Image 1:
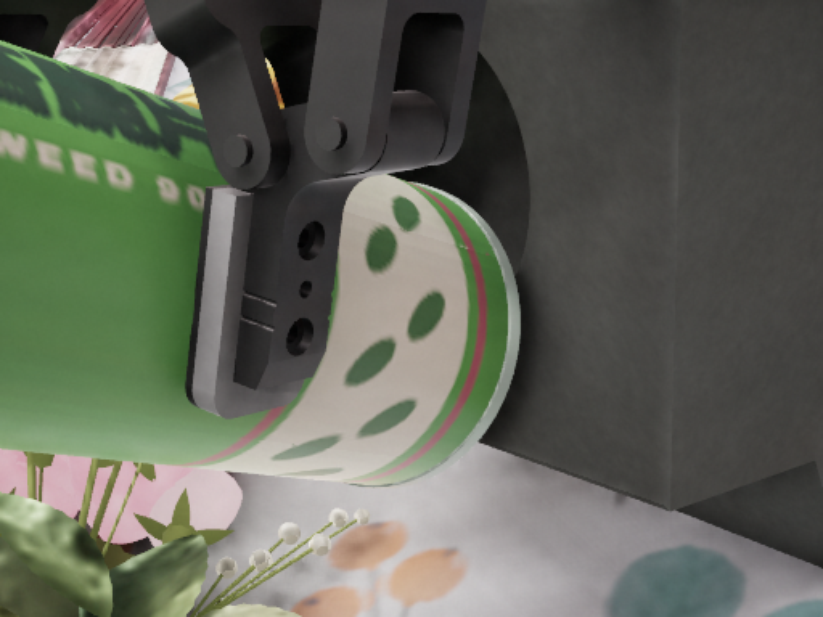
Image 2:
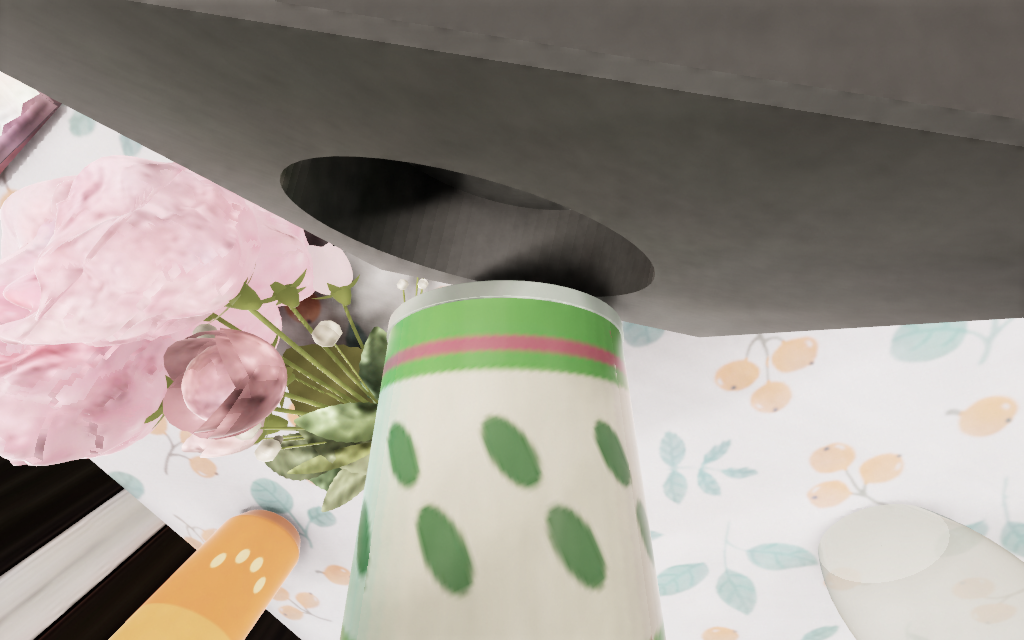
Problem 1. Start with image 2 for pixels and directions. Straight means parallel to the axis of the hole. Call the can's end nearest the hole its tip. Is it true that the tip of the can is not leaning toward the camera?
Yes
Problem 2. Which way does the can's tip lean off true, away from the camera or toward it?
Away
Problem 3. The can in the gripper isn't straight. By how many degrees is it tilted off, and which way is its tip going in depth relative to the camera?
22.2°, tip away from the camera
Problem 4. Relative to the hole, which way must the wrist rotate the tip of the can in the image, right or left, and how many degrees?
Right, 10.1 degrees
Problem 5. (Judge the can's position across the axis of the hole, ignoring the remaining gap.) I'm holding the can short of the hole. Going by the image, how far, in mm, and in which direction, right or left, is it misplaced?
11.6 mm, right
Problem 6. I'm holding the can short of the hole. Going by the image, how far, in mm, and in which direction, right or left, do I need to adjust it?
11.6 mm, left
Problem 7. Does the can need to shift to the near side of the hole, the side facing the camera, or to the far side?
near
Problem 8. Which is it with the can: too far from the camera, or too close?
Too far from the camera, 30.2 mm.
